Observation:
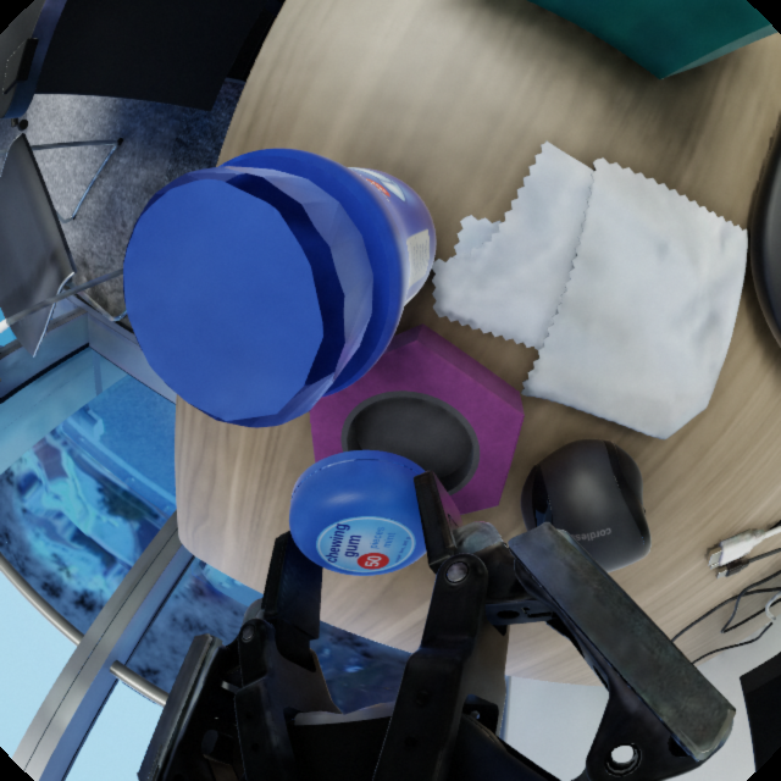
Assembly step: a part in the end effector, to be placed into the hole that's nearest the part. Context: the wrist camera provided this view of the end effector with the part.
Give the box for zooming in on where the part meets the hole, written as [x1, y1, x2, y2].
[260, 270, 530, 540]
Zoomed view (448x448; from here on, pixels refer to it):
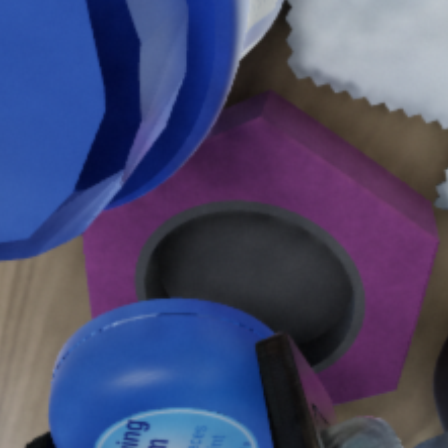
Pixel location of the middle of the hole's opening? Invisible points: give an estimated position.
(247, 303)
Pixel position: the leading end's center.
(173, 386)
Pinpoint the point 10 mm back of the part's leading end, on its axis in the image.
(175, 419)
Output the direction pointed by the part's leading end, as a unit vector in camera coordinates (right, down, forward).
[-0.08, -0.49, 0.87]
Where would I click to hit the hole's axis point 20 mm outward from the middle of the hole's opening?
(233, 353)
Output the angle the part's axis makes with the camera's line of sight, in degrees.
47.2
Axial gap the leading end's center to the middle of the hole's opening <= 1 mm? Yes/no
No
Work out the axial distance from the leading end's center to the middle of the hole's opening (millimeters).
35
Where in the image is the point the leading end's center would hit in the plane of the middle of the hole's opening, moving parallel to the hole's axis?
(206, 295)
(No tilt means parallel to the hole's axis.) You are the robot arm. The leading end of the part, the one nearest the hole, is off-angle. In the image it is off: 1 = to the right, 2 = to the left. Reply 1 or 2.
2
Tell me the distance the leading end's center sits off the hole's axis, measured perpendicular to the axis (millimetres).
11
